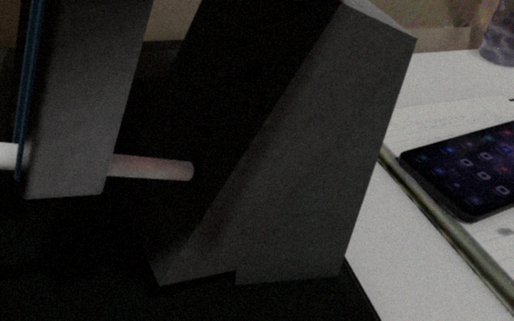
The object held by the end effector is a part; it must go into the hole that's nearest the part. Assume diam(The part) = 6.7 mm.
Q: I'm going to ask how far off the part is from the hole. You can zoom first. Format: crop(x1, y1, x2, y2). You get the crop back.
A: crop(100, 100, 210, 210)
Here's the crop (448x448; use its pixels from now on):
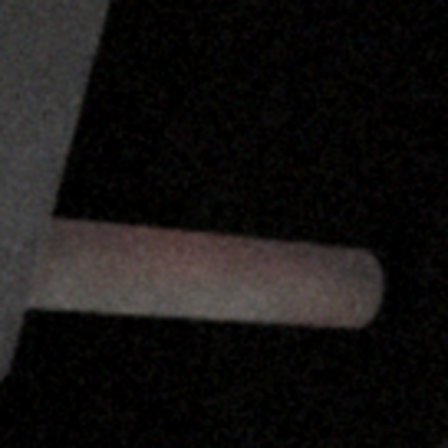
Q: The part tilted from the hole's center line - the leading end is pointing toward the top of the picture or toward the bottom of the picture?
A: Down
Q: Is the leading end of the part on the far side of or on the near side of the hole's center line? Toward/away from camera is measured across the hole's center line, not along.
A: Far side
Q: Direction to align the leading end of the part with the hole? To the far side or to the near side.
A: Near side
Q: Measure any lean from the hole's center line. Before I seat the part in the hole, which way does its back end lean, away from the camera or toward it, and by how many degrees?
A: Toward the camera, by 3.1 degrees.
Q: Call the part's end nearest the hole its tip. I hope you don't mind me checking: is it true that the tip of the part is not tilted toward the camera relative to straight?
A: Yes
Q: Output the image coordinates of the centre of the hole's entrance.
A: (395, 270)
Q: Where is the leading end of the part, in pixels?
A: (363, 289)
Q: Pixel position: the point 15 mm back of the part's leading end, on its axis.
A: (209, 276)
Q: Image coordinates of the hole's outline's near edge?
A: (424, 270)
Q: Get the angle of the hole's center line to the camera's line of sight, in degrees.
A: 55.1
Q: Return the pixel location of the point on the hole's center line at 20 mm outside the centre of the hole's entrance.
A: (181, 268)
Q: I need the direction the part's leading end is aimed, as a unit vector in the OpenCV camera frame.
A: [0.69, 0.09, 0.72]
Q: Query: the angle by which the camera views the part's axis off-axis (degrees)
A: 53.1
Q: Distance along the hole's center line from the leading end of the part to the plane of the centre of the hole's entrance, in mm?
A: 2.3 mm
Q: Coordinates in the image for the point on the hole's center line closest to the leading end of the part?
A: (373, 270)
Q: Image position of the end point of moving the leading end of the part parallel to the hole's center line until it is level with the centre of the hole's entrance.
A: (385, 288)
